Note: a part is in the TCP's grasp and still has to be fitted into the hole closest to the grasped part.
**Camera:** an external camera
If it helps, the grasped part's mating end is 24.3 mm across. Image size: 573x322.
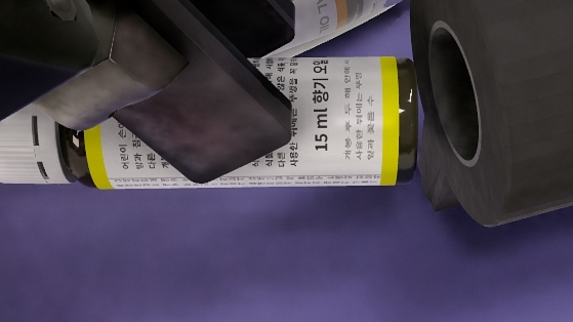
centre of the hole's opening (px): (453, 94)
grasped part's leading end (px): (413, 121)
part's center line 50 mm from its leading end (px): (145, 122)
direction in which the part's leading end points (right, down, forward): [1.00, -0.01, 0.04]
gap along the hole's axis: 0.8 cm
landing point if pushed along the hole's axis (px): (454, 111)
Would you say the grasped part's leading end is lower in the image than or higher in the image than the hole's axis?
lower
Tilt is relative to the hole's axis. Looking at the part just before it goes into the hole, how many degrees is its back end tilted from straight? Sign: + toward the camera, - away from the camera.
-8°
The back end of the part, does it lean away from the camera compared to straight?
Yes
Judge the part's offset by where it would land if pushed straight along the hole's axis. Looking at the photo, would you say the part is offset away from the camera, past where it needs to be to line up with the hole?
Yes
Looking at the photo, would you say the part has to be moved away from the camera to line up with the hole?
No
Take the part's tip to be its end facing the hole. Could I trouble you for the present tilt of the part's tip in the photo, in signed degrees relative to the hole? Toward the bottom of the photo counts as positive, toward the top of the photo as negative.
+13°
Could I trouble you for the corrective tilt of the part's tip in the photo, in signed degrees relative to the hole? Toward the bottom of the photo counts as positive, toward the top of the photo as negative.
-13°
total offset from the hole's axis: 0.4 cm
